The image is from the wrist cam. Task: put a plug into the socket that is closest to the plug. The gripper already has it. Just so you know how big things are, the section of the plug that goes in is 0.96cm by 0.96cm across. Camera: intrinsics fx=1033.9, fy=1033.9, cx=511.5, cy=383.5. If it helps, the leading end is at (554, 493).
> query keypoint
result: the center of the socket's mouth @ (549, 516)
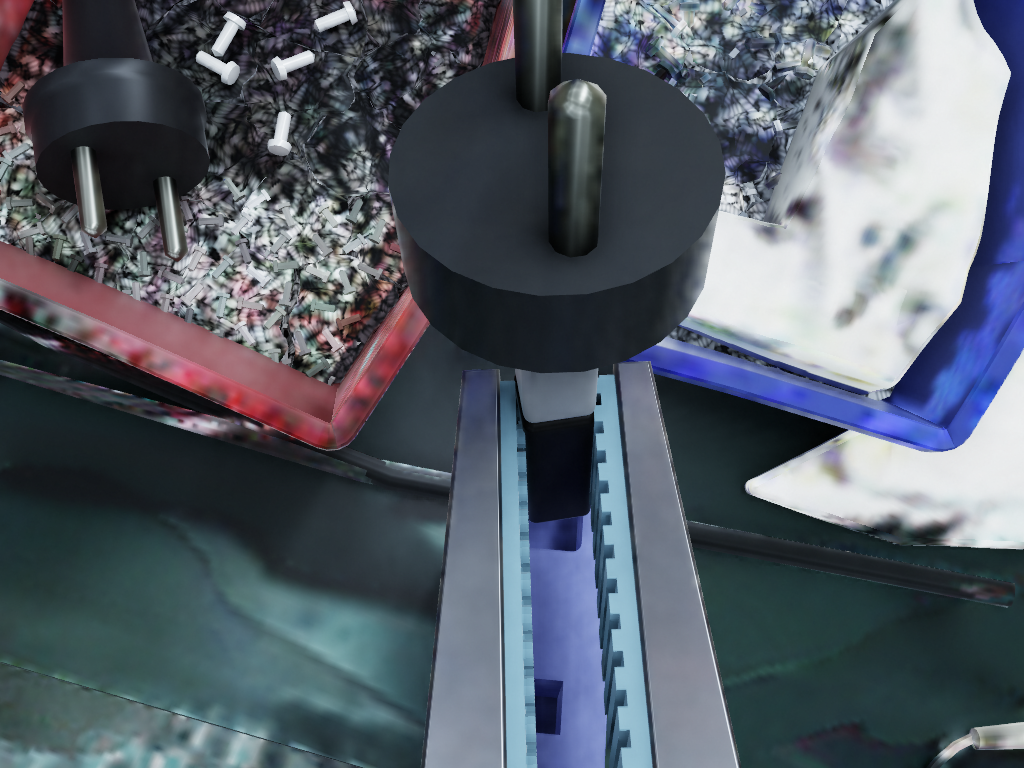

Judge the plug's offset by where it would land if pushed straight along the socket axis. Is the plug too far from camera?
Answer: No
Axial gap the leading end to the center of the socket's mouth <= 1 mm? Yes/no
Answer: No
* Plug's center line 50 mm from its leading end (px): (555, 283)
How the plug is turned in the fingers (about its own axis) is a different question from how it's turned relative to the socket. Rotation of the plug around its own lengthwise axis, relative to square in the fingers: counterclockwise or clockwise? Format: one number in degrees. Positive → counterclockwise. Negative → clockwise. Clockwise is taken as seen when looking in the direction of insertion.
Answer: +7
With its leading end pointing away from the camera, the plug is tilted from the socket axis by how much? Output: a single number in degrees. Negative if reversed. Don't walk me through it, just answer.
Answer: -4
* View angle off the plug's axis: 27°
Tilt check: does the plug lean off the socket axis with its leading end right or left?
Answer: Right
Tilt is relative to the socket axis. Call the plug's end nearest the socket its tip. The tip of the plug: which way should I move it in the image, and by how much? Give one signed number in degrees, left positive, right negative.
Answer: 5°
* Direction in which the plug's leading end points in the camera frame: [0.03, 0.55, 0.83]
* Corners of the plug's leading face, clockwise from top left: (518, 470), (580, 461), (592, 517), (528, 527)
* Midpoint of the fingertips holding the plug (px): (557, 436)
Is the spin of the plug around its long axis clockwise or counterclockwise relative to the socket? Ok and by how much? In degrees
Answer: Counterclockwise, 13°
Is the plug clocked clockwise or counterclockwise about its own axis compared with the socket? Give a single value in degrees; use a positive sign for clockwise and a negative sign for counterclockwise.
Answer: -13
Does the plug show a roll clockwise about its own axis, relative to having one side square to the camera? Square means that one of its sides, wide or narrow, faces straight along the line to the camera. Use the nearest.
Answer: No
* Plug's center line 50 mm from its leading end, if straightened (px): (588, 317)
